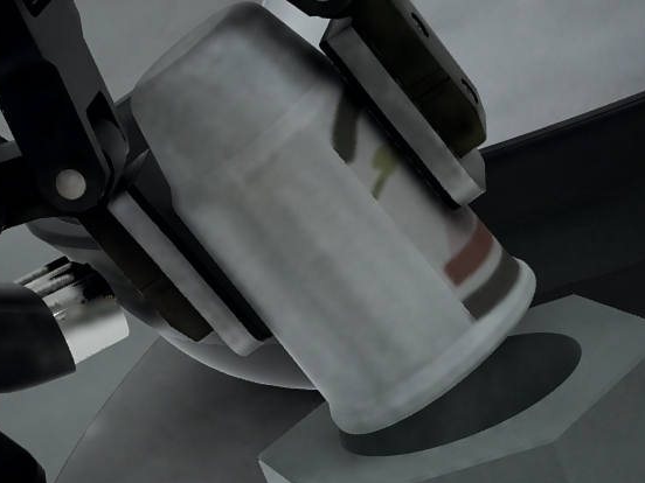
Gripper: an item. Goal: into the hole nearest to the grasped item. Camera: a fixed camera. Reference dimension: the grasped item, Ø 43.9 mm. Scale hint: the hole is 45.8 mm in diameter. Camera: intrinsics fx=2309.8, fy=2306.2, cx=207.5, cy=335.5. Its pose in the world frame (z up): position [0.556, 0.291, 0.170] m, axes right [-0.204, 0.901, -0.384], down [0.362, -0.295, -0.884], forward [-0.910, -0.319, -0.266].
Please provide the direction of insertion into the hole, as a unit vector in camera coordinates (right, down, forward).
[0.38, 0.88, 0.27]
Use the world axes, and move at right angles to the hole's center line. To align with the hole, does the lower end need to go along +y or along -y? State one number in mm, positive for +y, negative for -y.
1.1
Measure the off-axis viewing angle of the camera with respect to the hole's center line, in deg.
70.9 degrees
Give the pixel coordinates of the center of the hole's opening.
(458, 392)
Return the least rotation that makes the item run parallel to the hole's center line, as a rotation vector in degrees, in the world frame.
[-16, -3, 0]
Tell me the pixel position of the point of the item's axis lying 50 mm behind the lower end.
(262, 138)
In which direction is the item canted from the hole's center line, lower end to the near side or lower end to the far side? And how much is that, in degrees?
Near side, 0.8 degrees
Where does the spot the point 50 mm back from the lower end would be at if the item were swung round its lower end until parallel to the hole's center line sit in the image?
(334, 96)
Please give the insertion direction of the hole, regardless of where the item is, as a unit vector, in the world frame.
[0.00, 0.00, -1.00]
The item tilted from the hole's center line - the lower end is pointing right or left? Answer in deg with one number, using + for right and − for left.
16.5
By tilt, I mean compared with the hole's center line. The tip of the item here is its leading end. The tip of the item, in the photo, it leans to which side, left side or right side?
right
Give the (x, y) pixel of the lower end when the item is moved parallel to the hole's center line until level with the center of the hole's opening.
(453, 390)
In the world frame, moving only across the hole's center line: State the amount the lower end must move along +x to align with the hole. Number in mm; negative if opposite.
1.7
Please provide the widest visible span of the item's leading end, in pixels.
248 px
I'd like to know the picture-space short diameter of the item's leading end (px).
71 px
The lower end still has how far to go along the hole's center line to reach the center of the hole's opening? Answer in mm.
7.5 mm
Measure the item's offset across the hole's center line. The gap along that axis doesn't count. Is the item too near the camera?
No
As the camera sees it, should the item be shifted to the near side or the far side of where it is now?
the near side
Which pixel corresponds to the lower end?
(438, 353)
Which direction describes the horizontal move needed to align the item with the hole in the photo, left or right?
Right
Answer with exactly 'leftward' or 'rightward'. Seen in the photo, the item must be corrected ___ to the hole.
rightward
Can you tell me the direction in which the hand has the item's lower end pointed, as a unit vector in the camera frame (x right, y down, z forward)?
[0.63, 0.74, 0.22]
